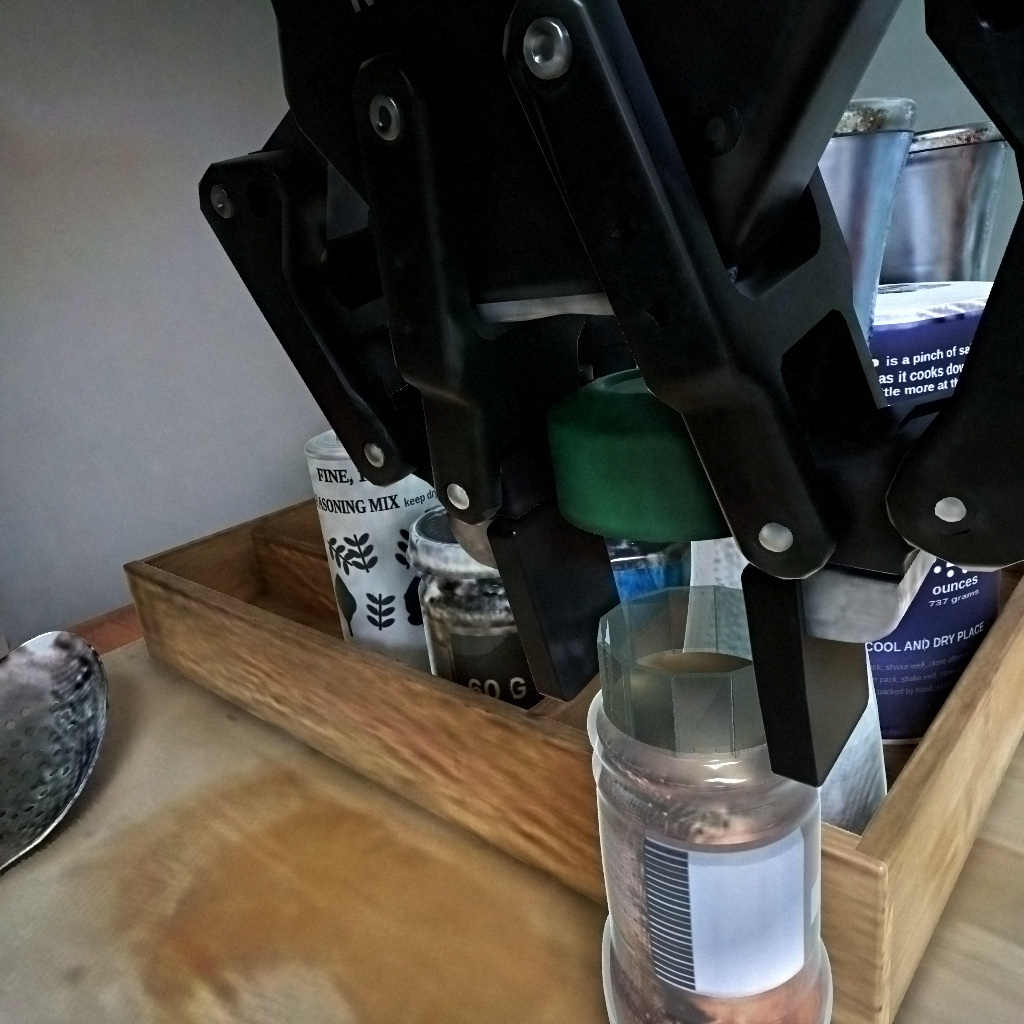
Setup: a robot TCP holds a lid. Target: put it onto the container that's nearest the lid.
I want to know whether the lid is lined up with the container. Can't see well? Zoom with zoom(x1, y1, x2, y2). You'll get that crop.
zoom(440, 320, 870, 750)
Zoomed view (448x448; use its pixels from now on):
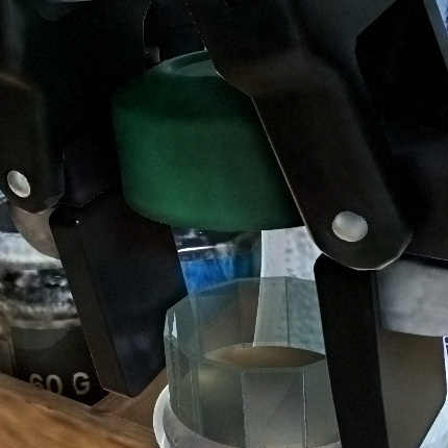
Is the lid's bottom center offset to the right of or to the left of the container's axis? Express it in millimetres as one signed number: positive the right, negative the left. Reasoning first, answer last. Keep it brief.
Bottom at [252, 185], container at [266, 319]
Gap along the axis ≈ 24.3 mm
Pushed straight on, it lands at [260, 326]
Its miss has a component of 6.7 px to the left
Scale that way ≈ 6.23 px/mm
Offset = 6.7 / 6.23 = 1.1 mm
Final answer: -1.1
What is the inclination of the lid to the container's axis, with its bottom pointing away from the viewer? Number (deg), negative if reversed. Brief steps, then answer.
If it were straight, the lid would be seen about 72° from end-on
It's seen about 72° from end-on
Its back end leans 72 - 72 = 0°
Final answer: 0
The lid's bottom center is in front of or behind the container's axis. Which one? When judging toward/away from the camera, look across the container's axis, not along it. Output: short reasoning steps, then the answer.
Bottom at [252, 185], container at [266, 319]
Gap along the axis ≈ 24.3 mm
Pushed straight on, it lands at [260, 326]
Its miss has a component of 6.9 px toward the viewer
Scale that way ≈ 2.85 px/mm
Offset = 6.9 / 2.85 = 2.4 mm
Final answer: In front
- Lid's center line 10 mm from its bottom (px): [249, 122]
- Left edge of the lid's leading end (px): [124, 191]
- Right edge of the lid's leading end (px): [389, 178]
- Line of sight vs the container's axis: 63 deg
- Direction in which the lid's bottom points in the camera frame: [0.12, 0.94, 0.31]
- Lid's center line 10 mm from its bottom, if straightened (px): [249, 122]
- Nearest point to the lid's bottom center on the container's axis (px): [259, 179]
